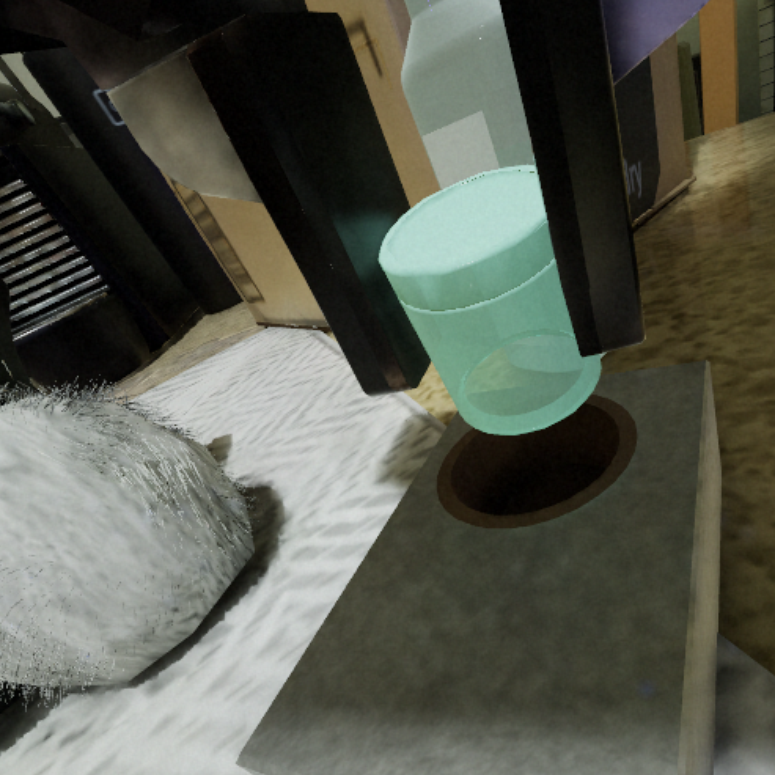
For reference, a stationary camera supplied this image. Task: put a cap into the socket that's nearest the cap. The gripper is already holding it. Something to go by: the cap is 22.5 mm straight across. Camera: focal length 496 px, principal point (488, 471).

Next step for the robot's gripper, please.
Swing the cap's tail end 12 deg further from the camera, pivoting on its bottom. Move the cap 3.2 mm to the left and 2.0 mm nearer to the camera. Then guide it straight in.
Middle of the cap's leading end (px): (526, 380)
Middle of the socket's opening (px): (531, 452)
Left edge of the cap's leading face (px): (457, 407)
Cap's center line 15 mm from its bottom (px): (494, 294)
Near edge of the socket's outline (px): (550, 507)
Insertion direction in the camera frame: [0.35, 0.74, 0.57]
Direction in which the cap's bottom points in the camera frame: [0.33, 0.60, 0.73]
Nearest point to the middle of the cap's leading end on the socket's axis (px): (508, 393)
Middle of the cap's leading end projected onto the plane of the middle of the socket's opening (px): (547, 438)
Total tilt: 12 deg
